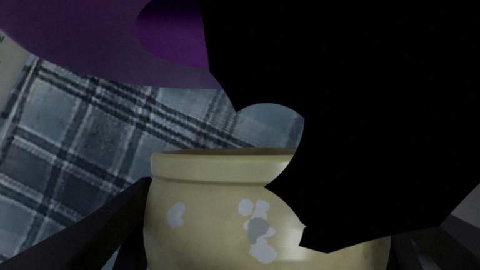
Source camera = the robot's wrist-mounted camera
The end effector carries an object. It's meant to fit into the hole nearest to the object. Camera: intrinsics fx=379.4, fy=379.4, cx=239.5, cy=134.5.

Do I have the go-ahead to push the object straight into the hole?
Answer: Not yet. Swing the object's back end 5° to the right and 5° toward the viewer, pivoting on its leading end. Move the object 5.7 mm to the right and 13.1 mm toward the viewer. Then slide it straight in.
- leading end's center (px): [263, 150]
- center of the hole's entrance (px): [271, 31]
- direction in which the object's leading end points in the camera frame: [-0.01, -1.00, 0.01]
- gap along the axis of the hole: 33.8 mm
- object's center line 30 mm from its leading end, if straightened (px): [272, 245]
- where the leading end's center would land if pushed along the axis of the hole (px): [254, 48]
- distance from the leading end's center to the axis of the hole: 14.3 mm
